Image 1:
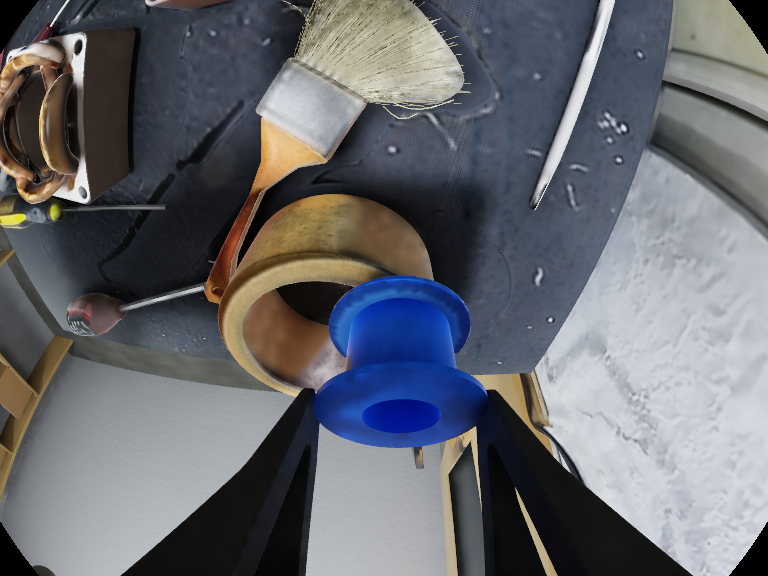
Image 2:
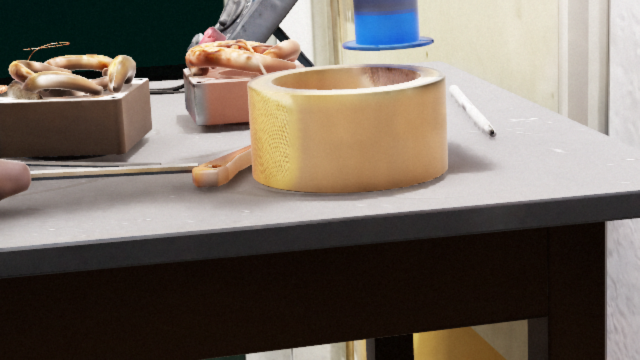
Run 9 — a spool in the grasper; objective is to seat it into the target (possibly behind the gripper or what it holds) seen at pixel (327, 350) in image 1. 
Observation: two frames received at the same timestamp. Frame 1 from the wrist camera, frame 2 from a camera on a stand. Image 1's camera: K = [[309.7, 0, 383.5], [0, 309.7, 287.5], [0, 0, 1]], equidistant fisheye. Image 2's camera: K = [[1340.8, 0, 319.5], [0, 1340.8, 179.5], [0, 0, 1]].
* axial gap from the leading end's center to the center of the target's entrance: 12 mm
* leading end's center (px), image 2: (388, 45)
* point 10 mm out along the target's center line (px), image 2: (346, 58)
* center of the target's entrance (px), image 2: (346, 77)
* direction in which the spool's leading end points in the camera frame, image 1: [0.01, -0.64, 0.77]
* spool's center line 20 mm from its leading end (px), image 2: (386, 8)
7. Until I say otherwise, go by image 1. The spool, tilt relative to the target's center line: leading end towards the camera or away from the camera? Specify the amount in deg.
0°
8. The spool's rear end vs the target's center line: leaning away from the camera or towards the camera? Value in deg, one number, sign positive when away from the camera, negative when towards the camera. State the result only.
0
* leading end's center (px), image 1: (399, 330)
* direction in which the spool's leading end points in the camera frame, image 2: [0.06, 0.98, 0.21]
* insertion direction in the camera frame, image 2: [0.05, 0.97, 0.22]
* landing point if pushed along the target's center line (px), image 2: (388, 66)
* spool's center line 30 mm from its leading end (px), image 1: (401, 405)
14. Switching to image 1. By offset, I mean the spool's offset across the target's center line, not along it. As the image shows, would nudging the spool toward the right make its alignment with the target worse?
Yes
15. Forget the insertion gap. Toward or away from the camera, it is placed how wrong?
Too much toward the camera
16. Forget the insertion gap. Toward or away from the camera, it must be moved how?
Away from the camera
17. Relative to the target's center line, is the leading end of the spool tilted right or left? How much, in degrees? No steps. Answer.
right, 1°
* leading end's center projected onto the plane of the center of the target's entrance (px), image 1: (398, 307)
